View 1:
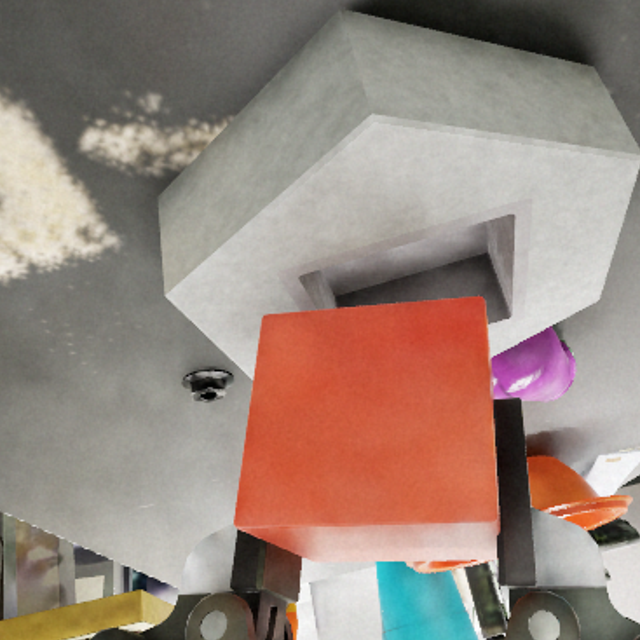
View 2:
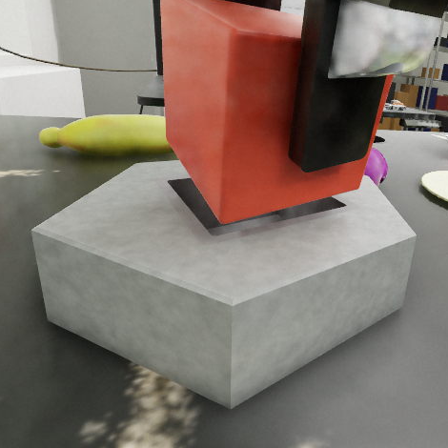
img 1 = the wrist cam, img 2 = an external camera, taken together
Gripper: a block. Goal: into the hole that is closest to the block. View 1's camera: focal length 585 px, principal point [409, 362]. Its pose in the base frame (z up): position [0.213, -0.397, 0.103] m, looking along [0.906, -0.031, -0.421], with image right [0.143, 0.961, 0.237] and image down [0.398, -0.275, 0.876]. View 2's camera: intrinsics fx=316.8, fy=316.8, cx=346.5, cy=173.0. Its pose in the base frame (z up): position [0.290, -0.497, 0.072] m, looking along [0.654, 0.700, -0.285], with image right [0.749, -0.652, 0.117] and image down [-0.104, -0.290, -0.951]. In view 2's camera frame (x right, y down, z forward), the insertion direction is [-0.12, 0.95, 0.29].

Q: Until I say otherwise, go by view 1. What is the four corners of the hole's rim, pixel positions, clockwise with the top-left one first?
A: [297, 276], [515, 212], [512, 317], [349, 364]

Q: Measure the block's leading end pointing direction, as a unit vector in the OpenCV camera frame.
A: [0.01, -0.90, 0.44]

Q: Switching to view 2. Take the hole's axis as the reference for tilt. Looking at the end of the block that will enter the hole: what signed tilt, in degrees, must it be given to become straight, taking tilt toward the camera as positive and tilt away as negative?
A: 14°

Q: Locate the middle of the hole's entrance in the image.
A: [256, 193]

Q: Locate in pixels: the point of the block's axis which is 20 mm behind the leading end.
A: [270, 107]

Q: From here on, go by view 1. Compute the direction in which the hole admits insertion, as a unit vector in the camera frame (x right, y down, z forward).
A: [-0.24, -0.88, 0.42]

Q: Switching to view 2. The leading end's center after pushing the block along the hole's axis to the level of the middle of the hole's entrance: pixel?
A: [261, 204]

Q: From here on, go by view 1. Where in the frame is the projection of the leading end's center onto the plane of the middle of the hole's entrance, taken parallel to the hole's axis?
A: [378, 305]

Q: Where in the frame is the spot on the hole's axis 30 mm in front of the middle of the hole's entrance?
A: [451, 408]

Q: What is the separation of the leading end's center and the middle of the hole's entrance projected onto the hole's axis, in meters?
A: 0.0138

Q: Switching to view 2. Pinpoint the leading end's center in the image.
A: [263, 165]

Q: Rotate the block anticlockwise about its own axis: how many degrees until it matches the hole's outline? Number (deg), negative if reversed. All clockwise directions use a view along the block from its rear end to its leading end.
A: -1

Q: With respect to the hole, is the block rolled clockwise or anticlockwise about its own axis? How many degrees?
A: 1° anticlockwise

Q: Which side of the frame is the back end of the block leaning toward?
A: Right

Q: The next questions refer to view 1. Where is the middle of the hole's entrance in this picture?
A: [419, 300]

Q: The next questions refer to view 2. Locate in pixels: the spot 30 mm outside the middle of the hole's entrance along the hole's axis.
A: [259, 111]

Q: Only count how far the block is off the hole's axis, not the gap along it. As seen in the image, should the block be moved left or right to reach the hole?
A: Left

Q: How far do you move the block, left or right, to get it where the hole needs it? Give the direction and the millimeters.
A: 2.2 mm left

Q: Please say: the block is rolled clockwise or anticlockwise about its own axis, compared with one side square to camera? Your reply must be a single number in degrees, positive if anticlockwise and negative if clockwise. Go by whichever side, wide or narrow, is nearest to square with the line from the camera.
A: 30

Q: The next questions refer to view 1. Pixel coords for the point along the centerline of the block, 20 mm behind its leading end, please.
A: [389, 434]

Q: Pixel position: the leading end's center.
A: [391, 354]

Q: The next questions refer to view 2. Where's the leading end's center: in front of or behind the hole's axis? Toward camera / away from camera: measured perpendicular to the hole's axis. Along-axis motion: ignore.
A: In front

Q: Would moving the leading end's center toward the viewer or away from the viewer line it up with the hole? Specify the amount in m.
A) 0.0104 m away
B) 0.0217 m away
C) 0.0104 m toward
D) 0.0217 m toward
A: A

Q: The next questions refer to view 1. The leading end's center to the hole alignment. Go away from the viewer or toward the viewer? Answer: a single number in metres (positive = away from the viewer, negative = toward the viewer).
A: 0.0025
